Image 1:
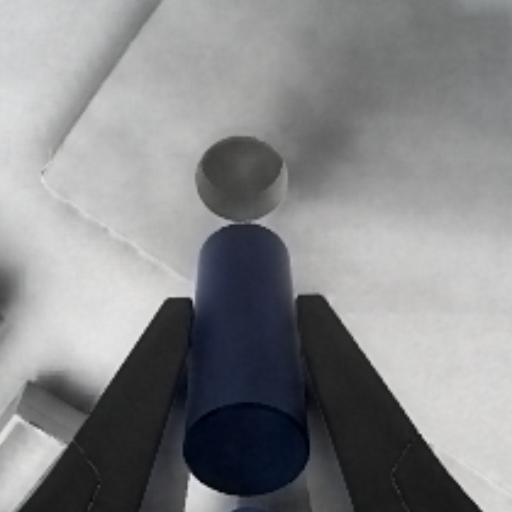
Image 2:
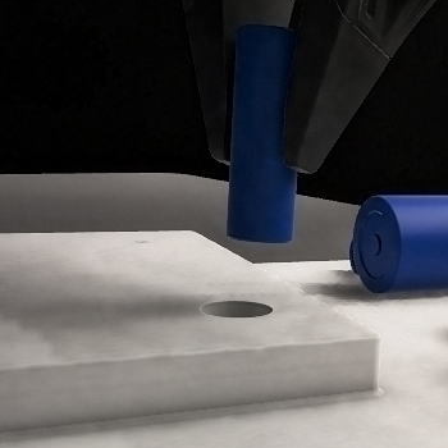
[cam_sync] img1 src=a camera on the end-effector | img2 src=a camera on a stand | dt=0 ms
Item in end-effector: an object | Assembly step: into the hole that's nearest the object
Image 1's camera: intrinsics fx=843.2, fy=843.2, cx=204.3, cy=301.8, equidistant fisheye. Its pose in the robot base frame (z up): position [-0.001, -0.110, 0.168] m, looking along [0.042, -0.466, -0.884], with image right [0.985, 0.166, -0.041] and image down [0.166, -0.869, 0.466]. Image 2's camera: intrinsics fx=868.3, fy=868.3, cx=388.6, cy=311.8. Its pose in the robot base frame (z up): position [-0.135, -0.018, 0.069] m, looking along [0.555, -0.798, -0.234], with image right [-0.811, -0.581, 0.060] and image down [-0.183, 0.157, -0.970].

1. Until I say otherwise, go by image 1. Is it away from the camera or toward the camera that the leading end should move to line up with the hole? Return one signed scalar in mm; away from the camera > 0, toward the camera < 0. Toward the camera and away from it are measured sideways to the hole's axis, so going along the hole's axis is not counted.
-9.8
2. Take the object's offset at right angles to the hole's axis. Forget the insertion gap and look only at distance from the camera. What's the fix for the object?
Move it toward the camera.
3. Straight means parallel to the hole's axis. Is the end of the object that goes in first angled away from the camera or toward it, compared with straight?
toward
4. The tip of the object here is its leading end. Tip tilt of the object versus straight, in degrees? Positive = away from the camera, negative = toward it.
-4°
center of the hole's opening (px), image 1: [241, 179]
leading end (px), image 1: [244, 262]
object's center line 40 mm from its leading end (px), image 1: [245, 409]
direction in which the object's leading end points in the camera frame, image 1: [0.03, -0.53, 0.85]
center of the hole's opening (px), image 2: [236, 308]
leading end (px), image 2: [259, 239]
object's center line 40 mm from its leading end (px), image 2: [269, 70]
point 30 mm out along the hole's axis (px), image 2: [238, 181]
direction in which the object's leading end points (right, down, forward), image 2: [-0.08, 0.98, 0.17]
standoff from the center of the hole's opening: 15.4 mm
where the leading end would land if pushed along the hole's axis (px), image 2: [258, 301]
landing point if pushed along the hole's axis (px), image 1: [243, 228]
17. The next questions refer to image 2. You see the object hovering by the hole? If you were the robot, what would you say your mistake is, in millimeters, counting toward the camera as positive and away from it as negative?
-8.4 mm
